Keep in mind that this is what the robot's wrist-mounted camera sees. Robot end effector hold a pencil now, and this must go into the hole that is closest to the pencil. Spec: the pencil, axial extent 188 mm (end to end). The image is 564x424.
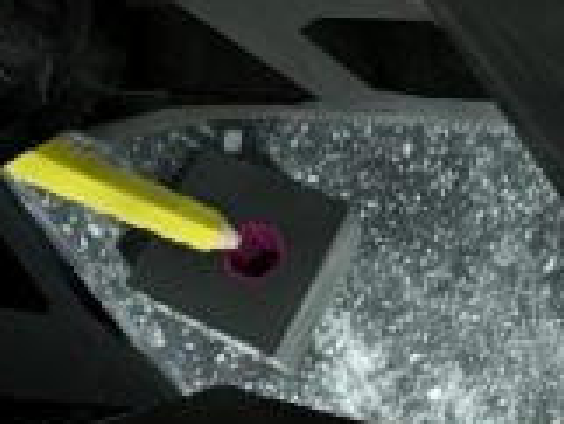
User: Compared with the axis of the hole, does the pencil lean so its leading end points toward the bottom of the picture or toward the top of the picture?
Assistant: Down

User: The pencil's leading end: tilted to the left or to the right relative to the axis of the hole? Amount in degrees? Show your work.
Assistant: Leading end at (246, 245)
30 mm back along its center line: (136, 200)
If it were straight, that would be at (213, 201)
The difference has a component of 80.7 px to the left
At about 6.85 px/mm, that's 80.7 / 6.85 = 11.8 mm
Its tail end leans asin(11.8 / 30) = 23° that way, so its leading end points to the right
Answer: 23° right
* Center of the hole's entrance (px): (253, 252)
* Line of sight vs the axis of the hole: 15°

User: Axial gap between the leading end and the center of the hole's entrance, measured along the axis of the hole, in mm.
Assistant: Can't tell exactly when looking along the axis: roughly 1 to 21 mm. A look from the side would help.
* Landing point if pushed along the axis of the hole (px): (251, 251)
